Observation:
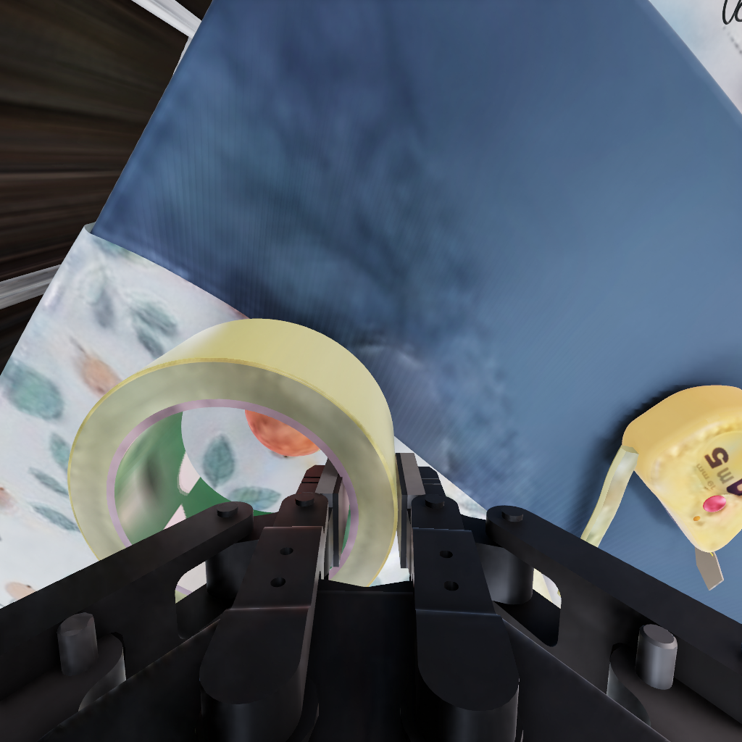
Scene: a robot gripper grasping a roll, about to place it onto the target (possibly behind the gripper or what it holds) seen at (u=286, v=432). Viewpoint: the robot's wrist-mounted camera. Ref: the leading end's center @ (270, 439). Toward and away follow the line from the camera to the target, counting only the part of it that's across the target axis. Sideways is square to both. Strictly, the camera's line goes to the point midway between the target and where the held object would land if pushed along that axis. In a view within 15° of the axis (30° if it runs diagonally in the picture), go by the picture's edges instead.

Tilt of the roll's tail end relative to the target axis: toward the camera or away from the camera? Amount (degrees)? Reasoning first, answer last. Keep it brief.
Leading end at (270, 439)
30 mm back along its center line: (249, 481)
If it were straight, that would be at (249, 488)
The difference has a component of 5.5 px toward the camera
At about 2.17 px/mm, that's 5.5 / 2.17 = 2.5 mm
Its tail end leans asin(2.5 / 30) = 5° that way, so its leading end points away from the camera
Final answer: Toward, 5°
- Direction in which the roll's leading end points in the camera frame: [0.02, -0.34, 0.94]
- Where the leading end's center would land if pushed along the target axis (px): (273, 431)
